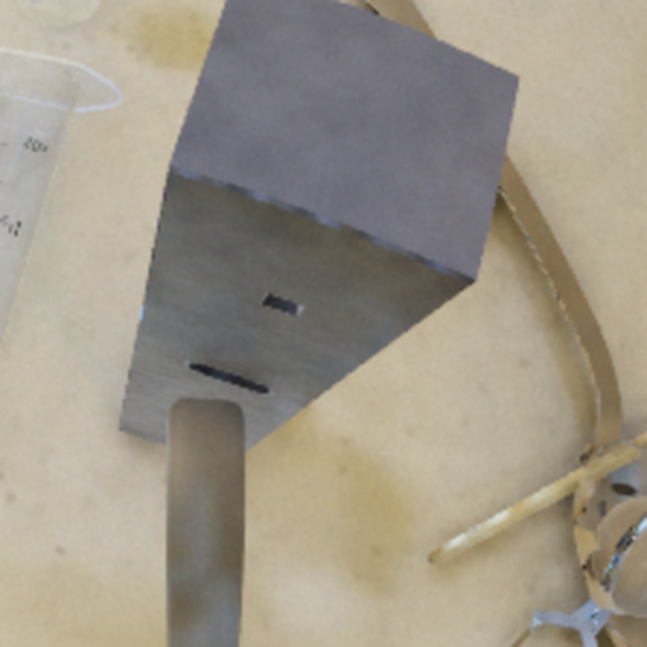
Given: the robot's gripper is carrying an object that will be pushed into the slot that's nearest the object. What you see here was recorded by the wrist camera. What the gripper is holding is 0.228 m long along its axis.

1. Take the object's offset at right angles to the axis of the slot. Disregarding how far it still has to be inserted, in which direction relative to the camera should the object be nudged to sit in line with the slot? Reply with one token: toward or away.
away
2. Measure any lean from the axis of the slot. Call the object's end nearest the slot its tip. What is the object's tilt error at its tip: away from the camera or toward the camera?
The tip is off by 5° away from the camera.
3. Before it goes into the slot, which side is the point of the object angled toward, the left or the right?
It's angled toward the left.
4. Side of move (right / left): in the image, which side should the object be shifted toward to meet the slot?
Right
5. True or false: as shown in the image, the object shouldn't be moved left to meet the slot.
True
